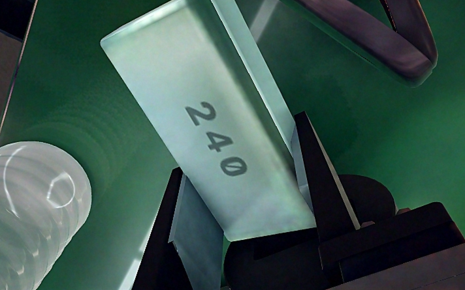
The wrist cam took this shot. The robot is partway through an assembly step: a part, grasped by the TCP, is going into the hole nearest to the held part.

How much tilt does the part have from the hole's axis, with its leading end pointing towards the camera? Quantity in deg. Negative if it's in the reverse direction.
-3.7
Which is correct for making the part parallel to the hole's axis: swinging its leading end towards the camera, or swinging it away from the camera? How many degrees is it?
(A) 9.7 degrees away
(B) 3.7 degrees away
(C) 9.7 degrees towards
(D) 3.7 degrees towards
D
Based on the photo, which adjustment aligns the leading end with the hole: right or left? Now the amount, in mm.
right, 6.4 mm
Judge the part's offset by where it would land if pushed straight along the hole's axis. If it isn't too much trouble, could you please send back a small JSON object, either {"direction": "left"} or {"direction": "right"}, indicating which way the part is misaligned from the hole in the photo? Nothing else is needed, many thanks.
{"direction": "left"}
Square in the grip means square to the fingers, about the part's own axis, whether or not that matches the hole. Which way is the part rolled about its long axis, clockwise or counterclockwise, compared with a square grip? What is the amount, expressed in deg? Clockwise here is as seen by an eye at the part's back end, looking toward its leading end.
clockwise, 15.4 degrees
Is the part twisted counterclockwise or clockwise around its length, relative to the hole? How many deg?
clockwise, 15.7 degrees
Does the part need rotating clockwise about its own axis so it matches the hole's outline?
no
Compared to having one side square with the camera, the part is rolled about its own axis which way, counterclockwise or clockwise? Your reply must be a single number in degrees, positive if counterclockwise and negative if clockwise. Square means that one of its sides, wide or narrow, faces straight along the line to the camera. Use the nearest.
-32.0
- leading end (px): (280, 221)
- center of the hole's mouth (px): (303, 229)
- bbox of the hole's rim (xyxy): [253, 197, 359, 261]
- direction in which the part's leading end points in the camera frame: [0.45, 0.81, 0.38]
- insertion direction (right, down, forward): [0.46, 0.83, 0.32]
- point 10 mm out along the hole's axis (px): (292, 209)
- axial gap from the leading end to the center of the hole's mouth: 7.8 mm
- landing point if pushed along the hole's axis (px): (289, 236)
